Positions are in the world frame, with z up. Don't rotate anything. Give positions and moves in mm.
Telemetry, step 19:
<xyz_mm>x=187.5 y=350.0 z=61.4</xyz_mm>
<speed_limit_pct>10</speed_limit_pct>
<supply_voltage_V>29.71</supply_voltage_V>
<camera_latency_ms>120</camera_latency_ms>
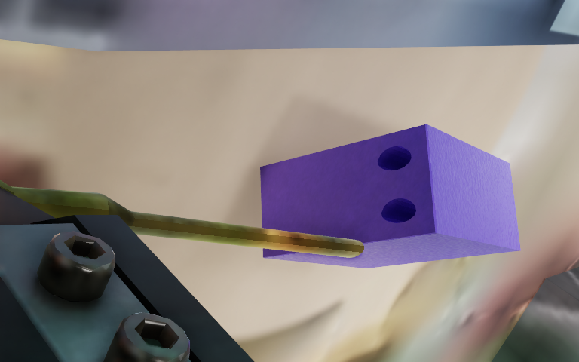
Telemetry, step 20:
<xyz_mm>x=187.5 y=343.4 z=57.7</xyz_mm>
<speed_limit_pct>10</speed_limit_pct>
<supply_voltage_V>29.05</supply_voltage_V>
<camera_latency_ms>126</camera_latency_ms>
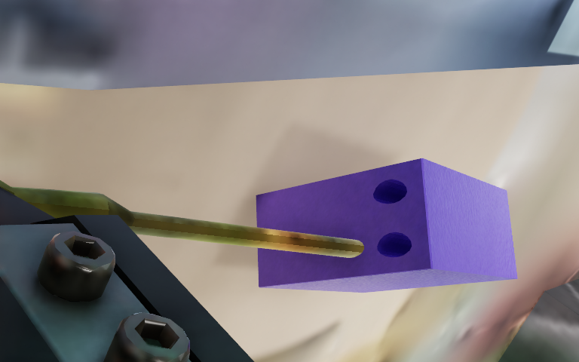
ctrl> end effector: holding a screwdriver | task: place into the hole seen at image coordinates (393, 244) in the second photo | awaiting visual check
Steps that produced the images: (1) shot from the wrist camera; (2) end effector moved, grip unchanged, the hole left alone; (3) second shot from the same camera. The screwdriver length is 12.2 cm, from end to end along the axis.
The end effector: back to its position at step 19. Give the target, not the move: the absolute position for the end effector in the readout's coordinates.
x=187.5 y=350.0 z=61.4
